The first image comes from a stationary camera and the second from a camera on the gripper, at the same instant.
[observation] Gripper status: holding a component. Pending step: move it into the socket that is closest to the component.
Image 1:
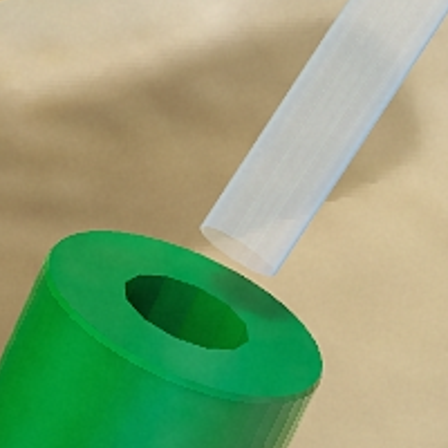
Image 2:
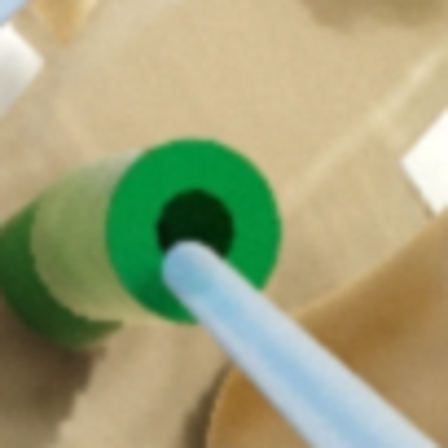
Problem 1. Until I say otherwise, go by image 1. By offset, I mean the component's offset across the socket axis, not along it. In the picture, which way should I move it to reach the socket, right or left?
left
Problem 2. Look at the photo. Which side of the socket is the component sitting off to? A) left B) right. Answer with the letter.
B
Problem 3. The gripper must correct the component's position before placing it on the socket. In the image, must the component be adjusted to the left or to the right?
To the left
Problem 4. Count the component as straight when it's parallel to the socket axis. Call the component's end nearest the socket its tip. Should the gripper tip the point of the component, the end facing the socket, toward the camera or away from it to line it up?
Away from it
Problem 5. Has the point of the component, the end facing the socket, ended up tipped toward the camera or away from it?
Toward the camera
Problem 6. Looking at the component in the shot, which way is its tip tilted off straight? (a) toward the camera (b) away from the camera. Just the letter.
a
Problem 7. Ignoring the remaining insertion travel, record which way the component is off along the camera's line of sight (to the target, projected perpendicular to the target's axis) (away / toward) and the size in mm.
Away, 5.8 mm
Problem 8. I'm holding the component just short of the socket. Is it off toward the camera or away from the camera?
It's off away from the camera.
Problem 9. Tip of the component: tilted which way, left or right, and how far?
8° to the left
